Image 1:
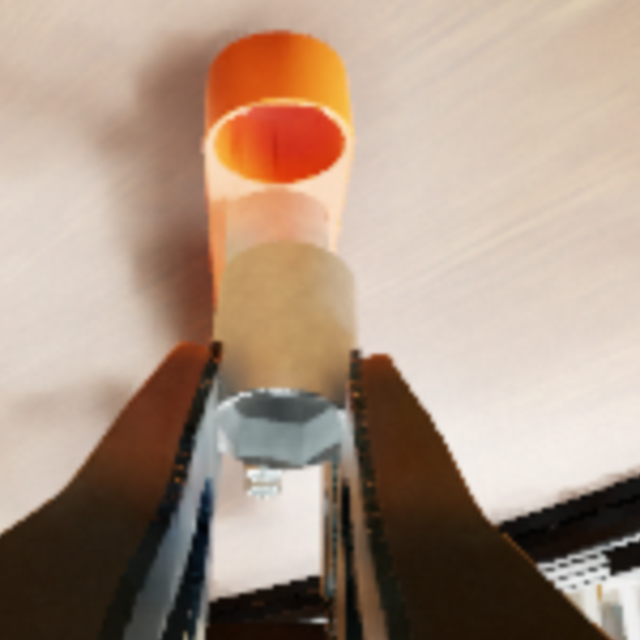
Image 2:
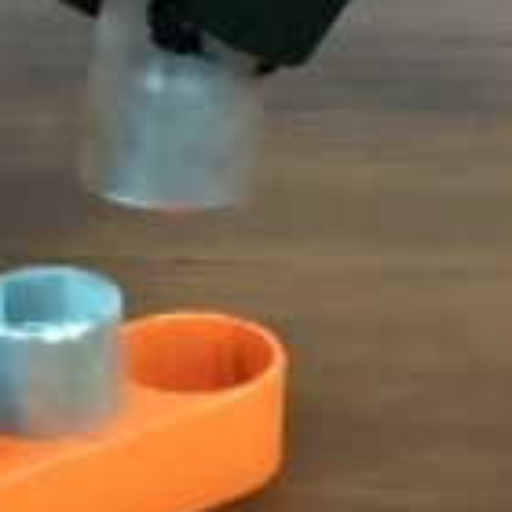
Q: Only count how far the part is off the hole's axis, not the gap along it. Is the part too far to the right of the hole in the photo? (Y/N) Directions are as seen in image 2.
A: N
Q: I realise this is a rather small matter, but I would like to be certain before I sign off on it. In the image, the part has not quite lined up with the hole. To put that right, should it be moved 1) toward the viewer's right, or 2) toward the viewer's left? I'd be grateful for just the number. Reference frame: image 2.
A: 1
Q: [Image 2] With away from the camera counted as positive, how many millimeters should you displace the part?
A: 2.4 mm
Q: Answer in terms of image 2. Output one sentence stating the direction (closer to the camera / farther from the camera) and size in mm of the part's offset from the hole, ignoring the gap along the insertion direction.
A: The part is 2.4 mm closer to the camera.
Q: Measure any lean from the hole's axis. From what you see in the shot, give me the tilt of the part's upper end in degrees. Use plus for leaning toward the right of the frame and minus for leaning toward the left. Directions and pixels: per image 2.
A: 8°
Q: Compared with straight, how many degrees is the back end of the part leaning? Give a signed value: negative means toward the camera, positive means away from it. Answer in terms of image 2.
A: +11°
